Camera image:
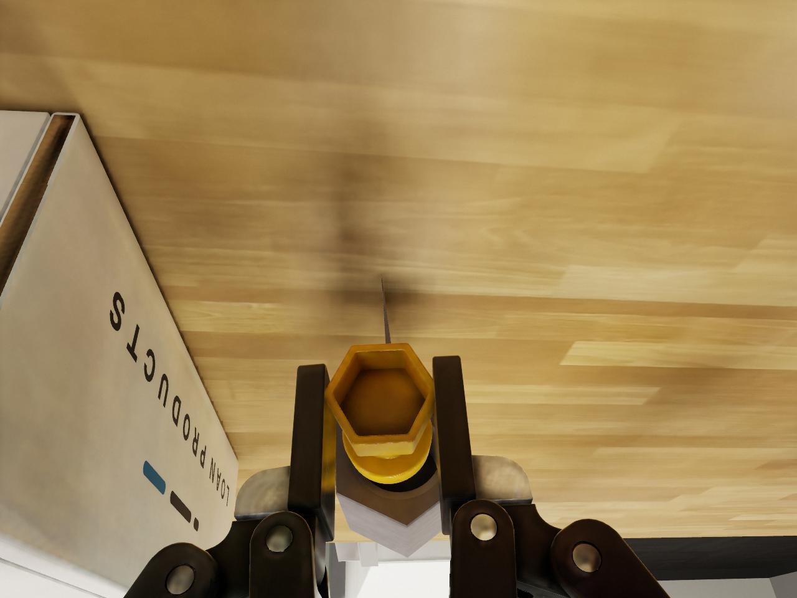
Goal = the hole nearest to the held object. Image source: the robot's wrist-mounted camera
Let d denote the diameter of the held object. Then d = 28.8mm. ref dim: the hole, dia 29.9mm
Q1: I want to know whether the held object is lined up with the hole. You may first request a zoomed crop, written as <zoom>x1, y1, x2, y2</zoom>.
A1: <zoom>230, 280, 500, 550</zoom>
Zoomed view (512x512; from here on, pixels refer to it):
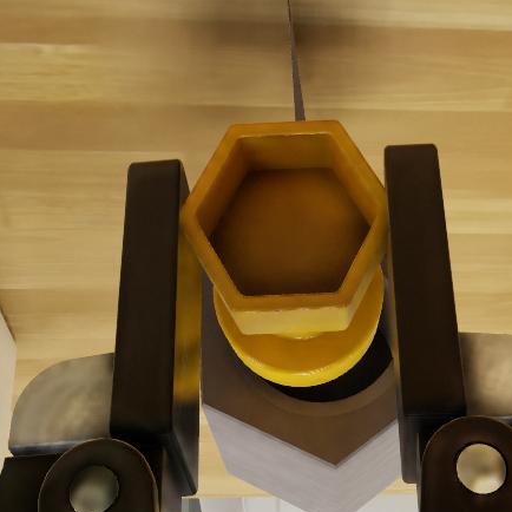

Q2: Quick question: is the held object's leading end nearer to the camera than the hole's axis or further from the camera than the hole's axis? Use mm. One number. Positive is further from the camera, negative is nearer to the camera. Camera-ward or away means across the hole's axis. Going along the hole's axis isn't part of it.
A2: 1

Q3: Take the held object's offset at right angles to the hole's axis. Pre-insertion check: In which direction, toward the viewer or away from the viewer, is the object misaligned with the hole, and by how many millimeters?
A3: Away from the viewer, 1 mm

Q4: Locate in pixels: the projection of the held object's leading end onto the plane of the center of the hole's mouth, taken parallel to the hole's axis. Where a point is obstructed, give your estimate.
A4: [301, 314]

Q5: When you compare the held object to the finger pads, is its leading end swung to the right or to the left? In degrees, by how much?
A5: 2° left

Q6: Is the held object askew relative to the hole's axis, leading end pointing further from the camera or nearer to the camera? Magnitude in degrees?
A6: 10° further

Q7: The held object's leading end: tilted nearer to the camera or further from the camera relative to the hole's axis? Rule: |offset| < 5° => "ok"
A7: further

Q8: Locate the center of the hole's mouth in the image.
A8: [320, 320]

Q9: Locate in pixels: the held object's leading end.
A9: [301, 305]

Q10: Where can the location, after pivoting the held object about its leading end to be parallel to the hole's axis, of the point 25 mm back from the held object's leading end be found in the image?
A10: [296, 251]

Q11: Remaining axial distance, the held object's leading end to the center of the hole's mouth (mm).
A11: 5 mm

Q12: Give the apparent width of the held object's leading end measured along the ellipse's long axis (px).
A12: 160

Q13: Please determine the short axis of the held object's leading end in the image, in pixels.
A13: 157

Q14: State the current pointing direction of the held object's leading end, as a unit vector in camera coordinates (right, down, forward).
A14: [0.01, 0.41, 0.91]

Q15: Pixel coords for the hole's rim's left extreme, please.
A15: [240, 326]

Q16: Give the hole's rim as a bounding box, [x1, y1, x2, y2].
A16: [240, 245, 401, 402]

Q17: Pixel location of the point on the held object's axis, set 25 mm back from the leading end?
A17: [296, 276]

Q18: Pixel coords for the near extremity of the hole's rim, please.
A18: [326, 402]
